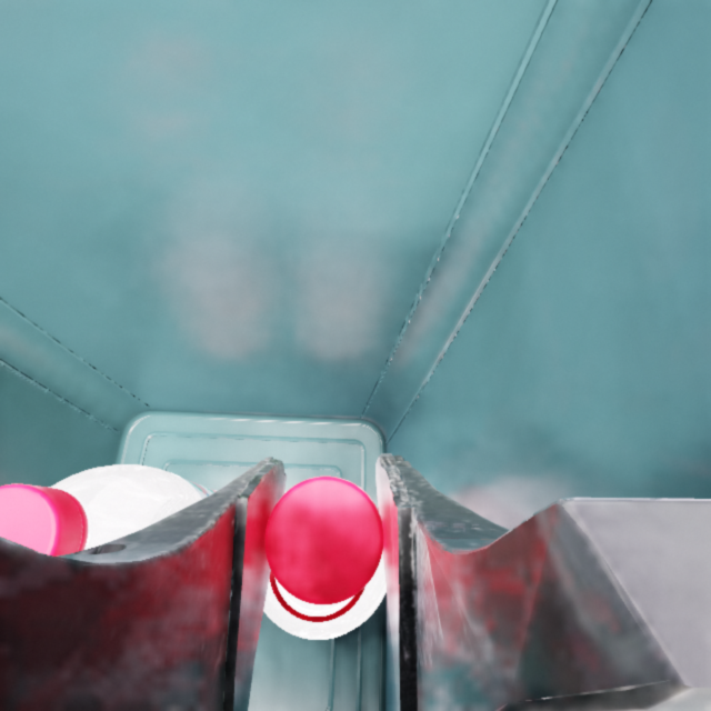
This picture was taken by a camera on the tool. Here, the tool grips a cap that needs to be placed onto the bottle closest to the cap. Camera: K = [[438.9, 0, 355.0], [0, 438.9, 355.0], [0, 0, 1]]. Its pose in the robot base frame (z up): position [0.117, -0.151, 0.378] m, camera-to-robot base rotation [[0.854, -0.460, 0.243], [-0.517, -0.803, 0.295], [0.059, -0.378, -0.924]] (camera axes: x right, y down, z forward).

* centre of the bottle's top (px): (318, 567)
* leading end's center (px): (328, 534)
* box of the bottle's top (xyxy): [275, 520, 361, 616]
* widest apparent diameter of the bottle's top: 97 px
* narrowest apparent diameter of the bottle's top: 87 px
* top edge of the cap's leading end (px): (329, 476)
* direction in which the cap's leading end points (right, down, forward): [0.03, 0.31, 0.95]
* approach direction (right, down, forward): [-0.06, 0.38, 0.92]

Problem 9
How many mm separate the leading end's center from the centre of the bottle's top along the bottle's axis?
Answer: Hard to tell when looking along the axis: probably 0 to 14 mm. A look from the side would help.
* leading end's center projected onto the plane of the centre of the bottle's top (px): (328, 534)

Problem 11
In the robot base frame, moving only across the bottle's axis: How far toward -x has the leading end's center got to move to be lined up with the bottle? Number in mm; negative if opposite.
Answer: 6.6

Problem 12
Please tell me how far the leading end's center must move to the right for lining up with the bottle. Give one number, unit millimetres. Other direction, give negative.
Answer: -2.5

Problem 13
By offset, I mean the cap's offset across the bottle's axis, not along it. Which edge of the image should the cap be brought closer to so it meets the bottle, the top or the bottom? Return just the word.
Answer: bottom

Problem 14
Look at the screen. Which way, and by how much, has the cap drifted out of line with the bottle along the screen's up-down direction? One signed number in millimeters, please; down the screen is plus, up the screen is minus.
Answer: -8.7 mm

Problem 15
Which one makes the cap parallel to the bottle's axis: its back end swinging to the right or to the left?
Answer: right

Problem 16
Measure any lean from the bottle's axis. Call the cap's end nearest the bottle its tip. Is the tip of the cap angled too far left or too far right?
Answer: Too far right

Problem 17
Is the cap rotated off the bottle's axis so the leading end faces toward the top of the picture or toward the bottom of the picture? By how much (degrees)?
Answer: 4° up

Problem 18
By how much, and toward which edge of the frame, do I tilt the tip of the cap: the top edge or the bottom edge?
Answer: 4° toward the bottom edge

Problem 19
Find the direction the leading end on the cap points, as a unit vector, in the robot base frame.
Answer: [0.11, 0.01, -0.99]

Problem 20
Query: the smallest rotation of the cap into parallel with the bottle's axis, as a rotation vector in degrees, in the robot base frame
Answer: [-1, 6, 0]

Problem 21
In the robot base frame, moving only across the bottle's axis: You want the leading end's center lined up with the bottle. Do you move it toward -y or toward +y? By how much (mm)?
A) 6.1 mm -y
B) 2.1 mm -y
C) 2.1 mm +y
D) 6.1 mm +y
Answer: A
